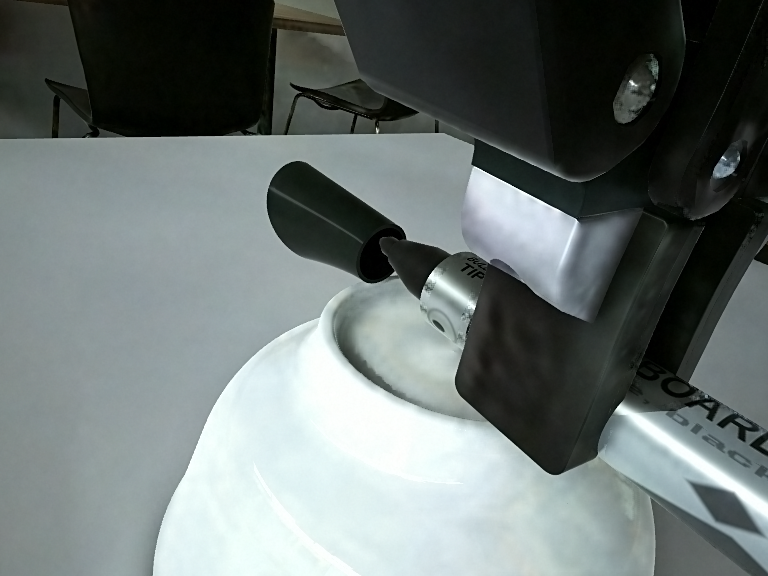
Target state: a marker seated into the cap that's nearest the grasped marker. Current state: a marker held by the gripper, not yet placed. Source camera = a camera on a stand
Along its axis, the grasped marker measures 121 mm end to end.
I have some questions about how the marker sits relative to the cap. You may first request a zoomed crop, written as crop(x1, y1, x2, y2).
crop(240, 120, 500, 380)
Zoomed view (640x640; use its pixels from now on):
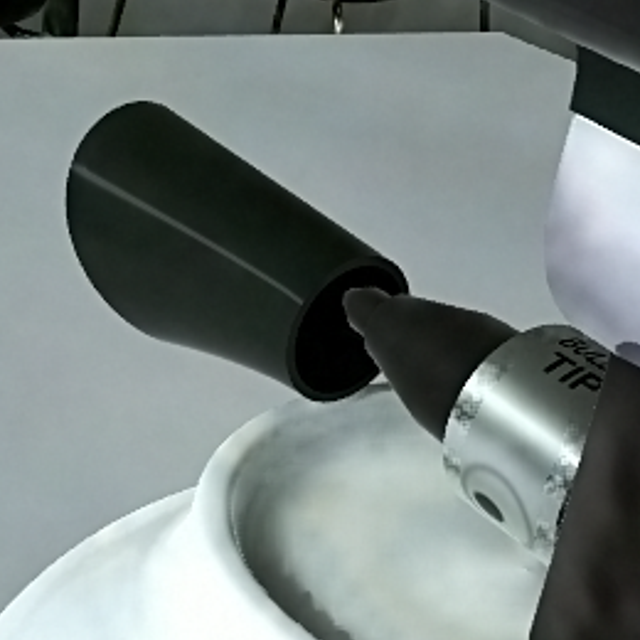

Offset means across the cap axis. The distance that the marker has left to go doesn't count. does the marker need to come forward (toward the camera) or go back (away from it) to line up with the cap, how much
back, 11 mm

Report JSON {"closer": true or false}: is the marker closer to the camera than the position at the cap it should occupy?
{"closer": true}

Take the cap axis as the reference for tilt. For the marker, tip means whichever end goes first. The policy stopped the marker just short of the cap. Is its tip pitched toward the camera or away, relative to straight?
Its tip is pitched away from the camera.

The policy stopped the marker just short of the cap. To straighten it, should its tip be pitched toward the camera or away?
Its tip should be pitched toward the camera.

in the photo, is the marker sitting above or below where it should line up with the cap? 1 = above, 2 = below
1
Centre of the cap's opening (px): (349, 330)
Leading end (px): (348, 296)
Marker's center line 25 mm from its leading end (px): (535, 425)
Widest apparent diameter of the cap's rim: 140 px
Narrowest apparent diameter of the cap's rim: 91 px
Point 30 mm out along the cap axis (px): (580, 482)
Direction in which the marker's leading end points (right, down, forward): [-0.56, -0.44, 0.70]
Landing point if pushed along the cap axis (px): (298, 264)
